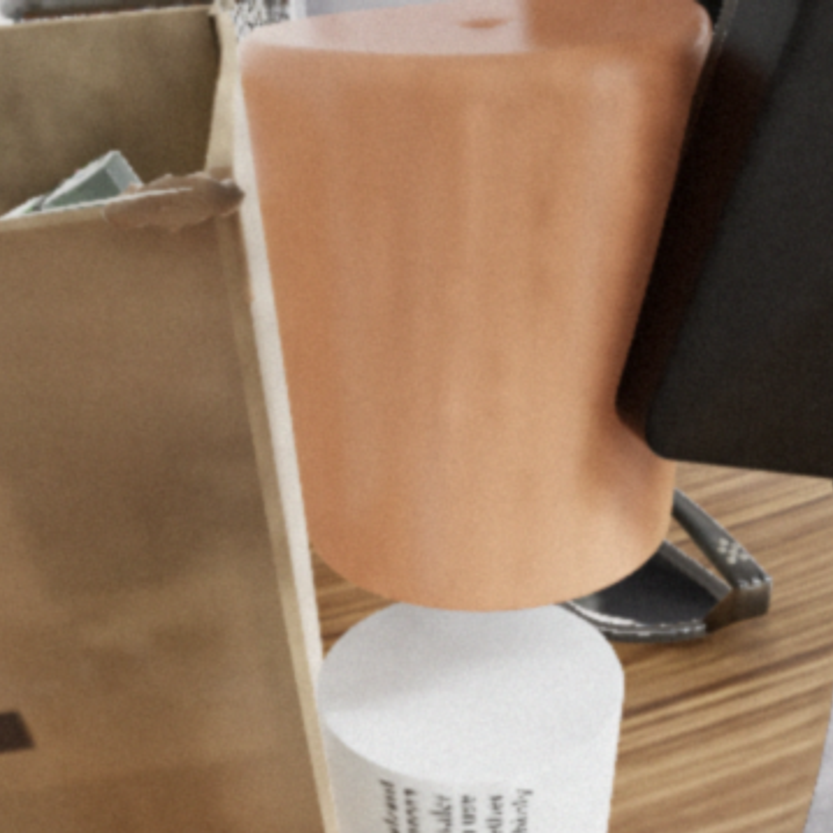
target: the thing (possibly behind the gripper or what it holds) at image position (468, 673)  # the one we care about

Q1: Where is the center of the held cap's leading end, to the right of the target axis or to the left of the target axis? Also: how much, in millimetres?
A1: right, 1.7 mm

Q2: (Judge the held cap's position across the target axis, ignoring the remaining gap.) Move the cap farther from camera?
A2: No

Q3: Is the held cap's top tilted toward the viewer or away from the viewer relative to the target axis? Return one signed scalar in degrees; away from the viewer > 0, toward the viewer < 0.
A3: -1
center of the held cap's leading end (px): x=485, y=509
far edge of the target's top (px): x=467, y=588
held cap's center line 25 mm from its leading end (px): x=485, y=123
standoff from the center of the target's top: 15.3 mm
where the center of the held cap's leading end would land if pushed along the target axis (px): x=486, y=666
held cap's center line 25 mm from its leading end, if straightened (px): x=481, y=122
